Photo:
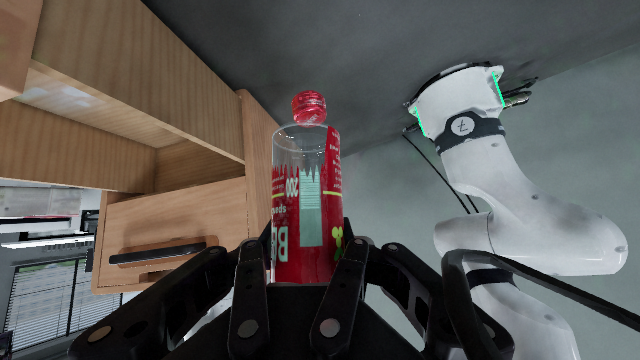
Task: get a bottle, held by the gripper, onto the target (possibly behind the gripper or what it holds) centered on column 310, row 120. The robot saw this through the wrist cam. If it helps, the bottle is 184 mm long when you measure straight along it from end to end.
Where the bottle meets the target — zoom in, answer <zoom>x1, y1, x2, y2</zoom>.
<zoom>260, 90, 410, 240</zoom>
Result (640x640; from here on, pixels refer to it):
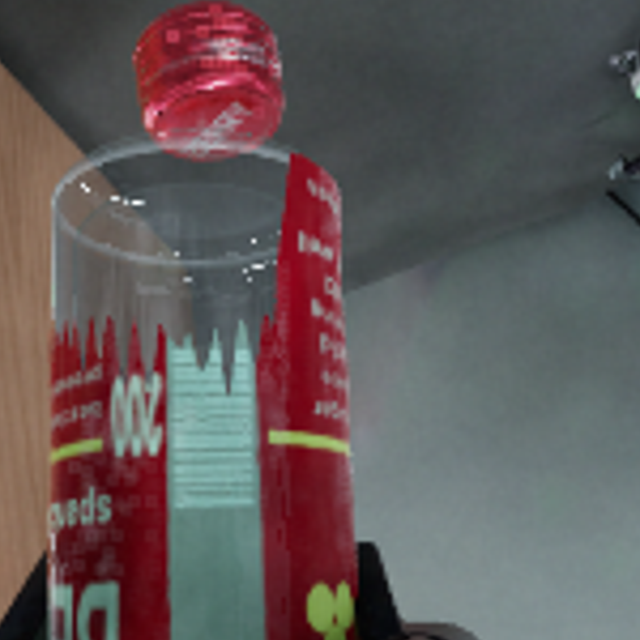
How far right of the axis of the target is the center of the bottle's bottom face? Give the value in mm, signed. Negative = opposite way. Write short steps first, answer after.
Leading end at (196, 191), target at (217, 131)
Gap along the axis ≈ 11.1 mm
Pushed straight on, it lands at (189, 140)
Its miss has a component of 28.6 px left
Scale that way ≈ 5.16 px/mm
Offset = 28.6 / 5.16 = 5.5 mm
Answer: -5.5
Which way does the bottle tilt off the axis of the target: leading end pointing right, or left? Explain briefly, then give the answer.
Leading end at (196, 191)
50 mm back along its center line: (201, 450)
If it were straight, that would be at (232, 447)
The difference has a component of 31.2 px left
At about 5.62 px/mm, that's 31.2 / 5.62 = 5.6 mm
Its tail end leans asin(5.6 / 50) = 6° that way, so its leading end points right
Answer: Right
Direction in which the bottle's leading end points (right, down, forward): [-0.03, -0.97, 0.23]
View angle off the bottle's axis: 63°
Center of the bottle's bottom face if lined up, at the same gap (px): (224, 183)
